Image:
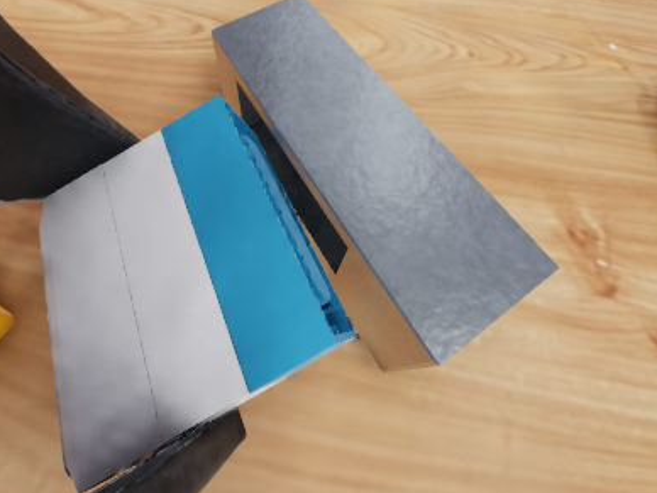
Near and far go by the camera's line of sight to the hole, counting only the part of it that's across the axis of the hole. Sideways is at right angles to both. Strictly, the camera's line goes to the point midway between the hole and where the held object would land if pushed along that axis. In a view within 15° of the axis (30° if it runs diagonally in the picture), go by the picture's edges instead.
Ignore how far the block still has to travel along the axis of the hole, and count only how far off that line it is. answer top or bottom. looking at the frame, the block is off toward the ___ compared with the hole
bottom
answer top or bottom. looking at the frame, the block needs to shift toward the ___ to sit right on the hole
top
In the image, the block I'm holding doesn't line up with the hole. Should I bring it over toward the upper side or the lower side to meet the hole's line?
upper
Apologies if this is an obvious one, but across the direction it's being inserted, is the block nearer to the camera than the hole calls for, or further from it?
nearer
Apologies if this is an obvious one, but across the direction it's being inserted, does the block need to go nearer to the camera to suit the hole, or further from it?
further
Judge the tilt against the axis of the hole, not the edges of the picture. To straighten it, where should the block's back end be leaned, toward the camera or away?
It should be leaned toward the camera.
